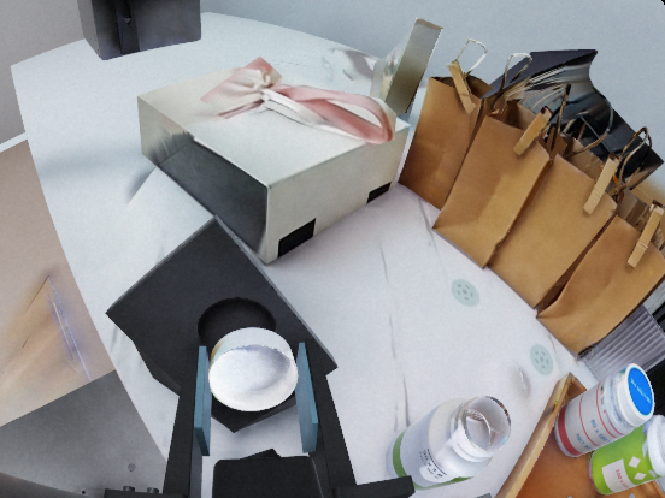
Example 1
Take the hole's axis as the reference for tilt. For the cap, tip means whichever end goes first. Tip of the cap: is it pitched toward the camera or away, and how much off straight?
Toward, 6°
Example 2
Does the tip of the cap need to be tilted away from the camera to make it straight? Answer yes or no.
yes
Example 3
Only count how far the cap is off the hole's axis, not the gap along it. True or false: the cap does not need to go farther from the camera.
True
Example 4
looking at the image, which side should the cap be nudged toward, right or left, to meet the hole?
left
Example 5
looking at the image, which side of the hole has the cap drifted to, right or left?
right
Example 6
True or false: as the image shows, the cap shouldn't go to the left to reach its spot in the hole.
False
